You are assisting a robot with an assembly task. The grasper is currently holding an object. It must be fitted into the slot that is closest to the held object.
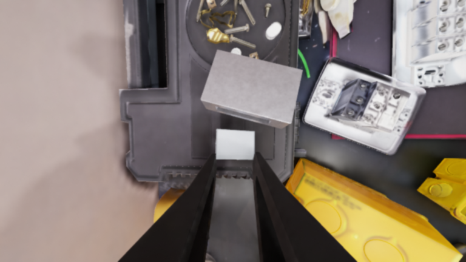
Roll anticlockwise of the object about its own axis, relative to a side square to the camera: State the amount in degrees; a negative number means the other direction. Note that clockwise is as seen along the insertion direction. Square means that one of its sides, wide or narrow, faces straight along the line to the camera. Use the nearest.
-14

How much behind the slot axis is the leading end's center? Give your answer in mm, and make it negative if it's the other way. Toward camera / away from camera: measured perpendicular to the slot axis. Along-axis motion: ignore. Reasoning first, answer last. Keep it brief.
Leading end at (235,130), slot at (242,115)
Gap along the axis ≈ 5.7 mm
Pushed straight in, it lands at (238,122)
Its miss has a component of 8.3 px away from the viewer
Scale that way ≈ 0.4 px/mm
Offset = 8.3 / 0.4 = 20.8 mm
Final answer: +20.8

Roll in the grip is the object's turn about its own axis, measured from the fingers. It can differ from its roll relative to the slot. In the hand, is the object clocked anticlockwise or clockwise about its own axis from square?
clockwise

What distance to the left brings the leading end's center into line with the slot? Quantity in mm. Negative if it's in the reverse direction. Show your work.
Leading end at (235,130), slot at (242,115)
Gap along the axis ≈ 5.7 mm
Pushed straight in, it lands at (238,122)
Its miss has a component of 2.5 px to the left
Scale that way ≈ 1.56 px/mm
Offset = 2.5 / 1.56 = 1.6 mm
Final answer: -1.6

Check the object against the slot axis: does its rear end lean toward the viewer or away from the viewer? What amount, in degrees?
1 degree away

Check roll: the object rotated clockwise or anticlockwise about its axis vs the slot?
clockwise

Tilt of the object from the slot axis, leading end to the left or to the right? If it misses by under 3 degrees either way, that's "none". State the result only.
left
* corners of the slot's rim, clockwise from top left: (215,106), (271,121), (268,123), (216,110)
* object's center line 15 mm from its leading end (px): (235,151)
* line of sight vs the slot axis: 73 degrees
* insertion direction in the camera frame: [0.27, -0.95, 0.16]
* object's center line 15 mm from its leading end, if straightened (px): (230,150)
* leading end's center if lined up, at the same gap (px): (240,124)
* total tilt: 14 degrees
